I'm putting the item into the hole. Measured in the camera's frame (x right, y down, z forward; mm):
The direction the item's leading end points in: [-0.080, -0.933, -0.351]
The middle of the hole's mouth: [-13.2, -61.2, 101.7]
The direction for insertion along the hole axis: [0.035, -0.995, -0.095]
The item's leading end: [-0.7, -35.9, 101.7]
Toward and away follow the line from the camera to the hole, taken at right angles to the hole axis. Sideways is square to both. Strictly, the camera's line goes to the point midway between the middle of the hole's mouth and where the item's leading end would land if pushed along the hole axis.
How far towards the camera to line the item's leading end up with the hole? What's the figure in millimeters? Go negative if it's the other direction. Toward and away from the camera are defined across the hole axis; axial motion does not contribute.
-3.5
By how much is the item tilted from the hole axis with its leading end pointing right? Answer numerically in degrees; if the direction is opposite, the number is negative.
-8
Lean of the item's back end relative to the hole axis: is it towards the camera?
no
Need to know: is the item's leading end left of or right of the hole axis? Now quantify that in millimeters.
right, 13.2 mm
